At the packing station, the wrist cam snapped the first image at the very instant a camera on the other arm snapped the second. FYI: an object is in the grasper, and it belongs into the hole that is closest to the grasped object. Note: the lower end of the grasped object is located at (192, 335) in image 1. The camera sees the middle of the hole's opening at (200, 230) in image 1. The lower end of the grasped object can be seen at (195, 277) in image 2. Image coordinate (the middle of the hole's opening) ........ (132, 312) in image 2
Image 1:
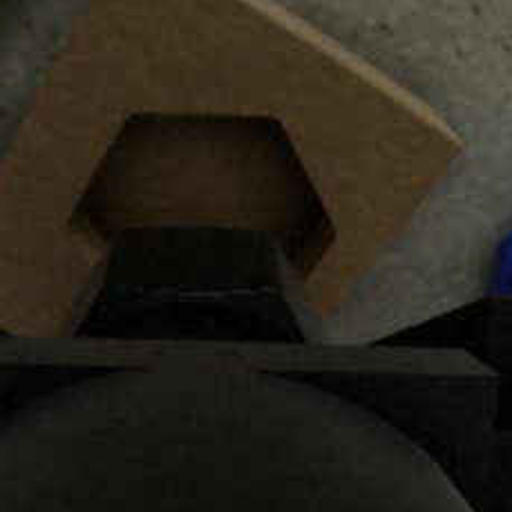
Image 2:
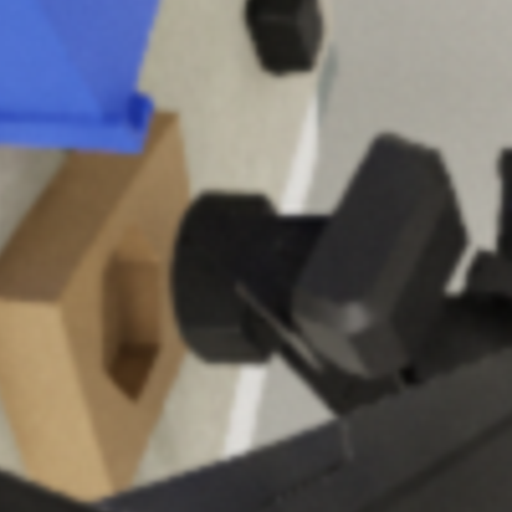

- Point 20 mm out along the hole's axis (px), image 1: (196, 267)
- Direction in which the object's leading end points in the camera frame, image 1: [-0.02, -0.58, 0.82]
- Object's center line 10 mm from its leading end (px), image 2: (220, 278)
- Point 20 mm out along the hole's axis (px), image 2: (182, 316)
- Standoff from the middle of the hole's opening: 22.4 mm
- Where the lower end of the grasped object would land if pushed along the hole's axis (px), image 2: (141, 273)
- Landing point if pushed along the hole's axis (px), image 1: (197, 287)
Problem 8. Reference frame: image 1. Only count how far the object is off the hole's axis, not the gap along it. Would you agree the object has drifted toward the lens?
No
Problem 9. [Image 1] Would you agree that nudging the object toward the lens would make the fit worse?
No
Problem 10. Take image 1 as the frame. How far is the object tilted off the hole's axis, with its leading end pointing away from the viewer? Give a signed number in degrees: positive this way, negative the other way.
-1
